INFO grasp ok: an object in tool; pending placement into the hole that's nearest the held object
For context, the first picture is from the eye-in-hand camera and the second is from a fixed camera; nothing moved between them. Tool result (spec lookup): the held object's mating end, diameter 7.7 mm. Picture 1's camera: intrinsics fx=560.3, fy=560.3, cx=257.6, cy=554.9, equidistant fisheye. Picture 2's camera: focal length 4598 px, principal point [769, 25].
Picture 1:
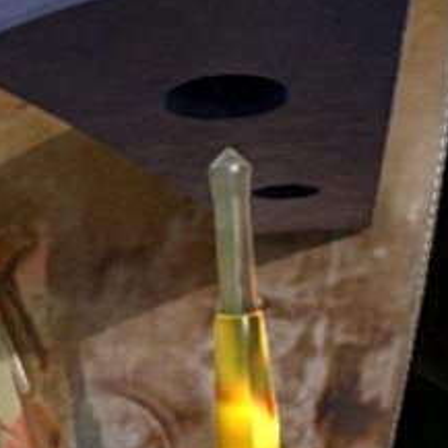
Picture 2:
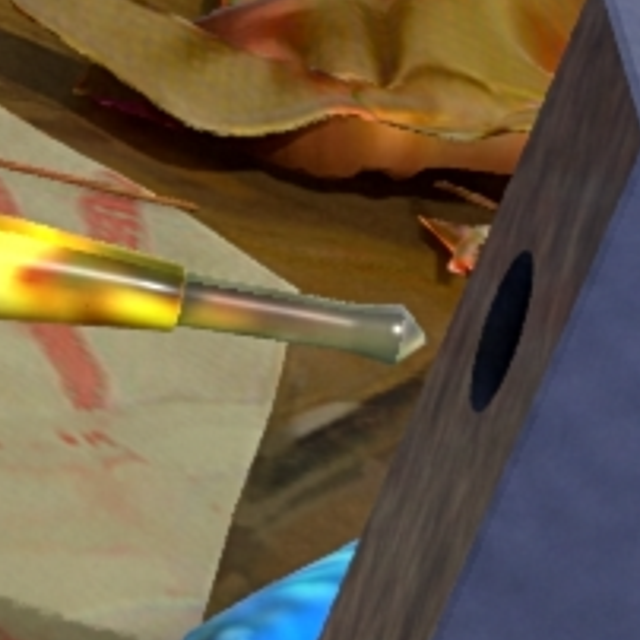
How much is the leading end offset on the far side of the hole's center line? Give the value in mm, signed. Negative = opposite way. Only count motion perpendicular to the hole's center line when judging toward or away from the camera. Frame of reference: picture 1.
2.8
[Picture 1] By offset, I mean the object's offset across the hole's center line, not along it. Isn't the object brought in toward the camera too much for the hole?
No
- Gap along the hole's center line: 4.6 mm
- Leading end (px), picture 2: [429, 341]
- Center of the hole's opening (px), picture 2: [501, 331]
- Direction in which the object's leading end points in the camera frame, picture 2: [0.97, 0.18, 0.18]
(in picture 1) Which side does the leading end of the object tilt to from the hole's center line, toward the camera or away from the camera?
Toward
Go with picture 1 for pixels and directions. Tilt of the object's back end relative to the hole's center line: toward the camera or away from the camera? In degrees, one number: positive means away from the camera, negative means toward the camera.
9
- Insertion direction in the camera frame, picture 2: [0.91, 0.31, 0.26]
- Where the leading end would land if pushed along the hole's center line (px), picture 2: [487, 359]
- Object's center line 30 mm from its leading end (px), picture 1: [245, 413]
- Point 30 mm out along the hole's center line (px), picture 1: [243, 384]
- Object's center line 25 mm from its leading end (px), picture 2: [88, 282]
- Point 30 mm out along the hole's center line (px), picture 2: [109, 206]
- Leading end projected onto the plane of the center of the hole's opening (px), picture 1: [225, 108]
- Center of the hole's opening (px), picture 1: [226, 99]
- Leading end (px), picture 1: [228, 146]
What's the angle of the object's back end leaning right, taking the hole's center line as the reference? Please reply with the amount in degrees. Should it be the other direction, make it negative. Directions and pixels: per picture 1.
0
